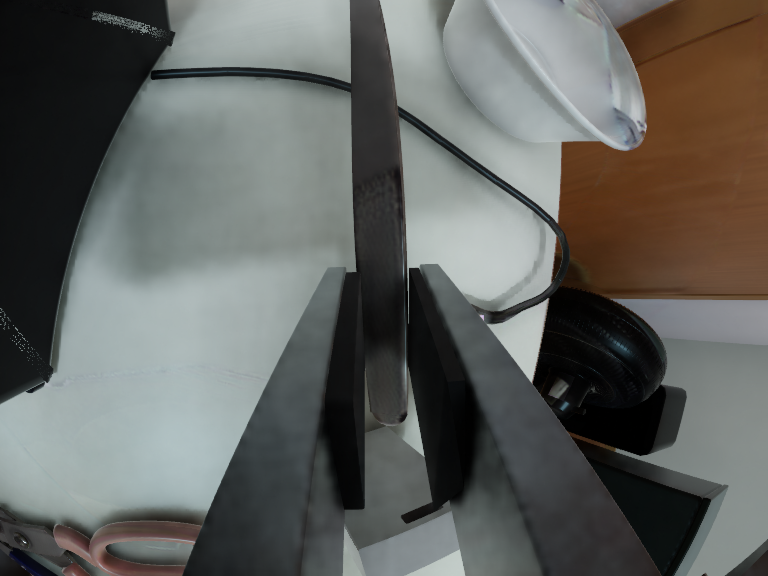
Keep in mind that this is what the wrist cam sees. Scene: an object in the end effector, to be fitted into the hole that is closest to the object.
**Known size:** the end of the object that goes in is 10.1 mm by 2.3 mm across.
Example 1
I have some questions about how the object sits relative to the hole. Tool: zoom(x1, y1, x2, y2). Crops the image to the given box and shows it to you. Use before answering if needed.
zoom(300, 296, 580, 576)
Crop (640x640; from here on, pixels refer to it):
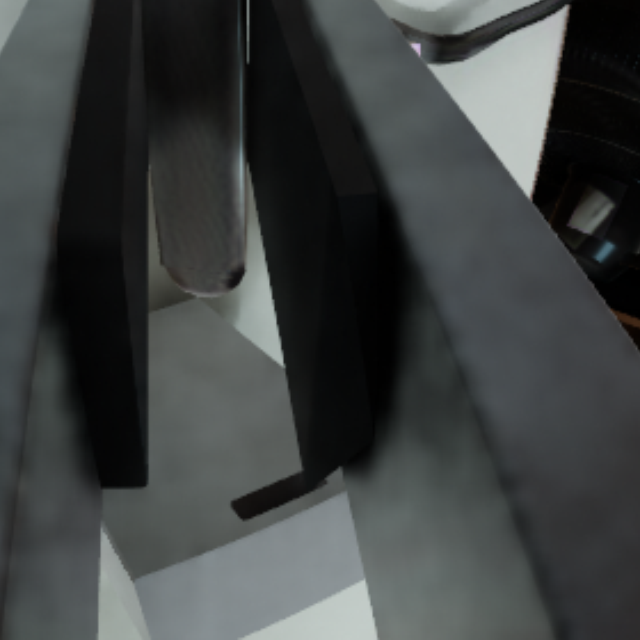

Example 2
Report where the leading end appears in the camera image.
[206, 296]

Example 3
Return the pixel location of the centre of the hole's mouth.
[278, 493]

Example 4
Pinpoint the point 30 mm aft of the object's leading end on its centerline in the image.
[189, 45]

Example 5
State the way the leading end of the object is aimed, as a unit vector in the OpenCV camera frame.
[0.06, 0.98, 0.20]

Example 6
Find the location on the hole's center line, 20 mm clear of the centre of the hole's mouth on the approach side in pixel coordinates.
[261, 367]

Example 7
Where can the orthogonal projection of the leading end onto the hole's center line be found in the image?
[252, 301]

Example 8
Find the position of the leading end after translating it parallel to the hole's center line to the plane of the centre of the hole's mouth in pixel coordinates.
[237, 485]

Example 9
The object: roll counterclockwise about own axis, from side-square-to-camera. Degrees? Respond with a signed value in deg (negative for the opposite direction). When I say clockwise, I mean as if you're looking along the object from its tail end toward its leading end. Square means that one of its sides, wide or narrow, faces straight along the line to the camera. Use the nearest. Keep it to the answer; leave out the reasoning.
-13

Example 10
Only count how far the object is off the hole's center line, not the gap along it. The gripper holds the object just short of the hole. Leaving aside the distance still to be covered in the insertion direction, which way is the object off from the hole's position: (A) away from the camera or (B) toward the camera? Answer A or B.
A

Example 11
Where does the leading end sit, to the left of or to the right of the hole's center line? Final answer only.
Left

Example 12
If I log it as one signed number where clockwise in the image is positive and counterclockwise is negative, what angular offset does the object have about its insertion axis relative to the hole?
37°

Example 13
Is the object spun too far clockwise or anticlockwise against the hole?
clockwise

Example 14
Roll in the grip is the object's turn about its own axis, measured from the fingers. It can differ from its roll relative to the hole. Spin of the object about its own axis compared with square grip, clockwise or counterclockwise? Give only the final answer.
Clockwise

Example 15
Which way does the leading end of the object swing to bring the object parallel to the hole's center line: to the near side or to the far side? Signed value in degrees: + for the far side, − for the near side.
-9

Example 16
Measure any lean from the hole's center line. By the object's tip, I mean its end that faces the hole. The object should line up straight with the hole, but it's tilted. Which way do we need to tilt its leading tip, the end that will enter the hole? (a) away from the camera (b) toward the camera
b

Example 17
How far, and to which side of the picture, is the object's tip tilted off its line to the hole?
4° to the left
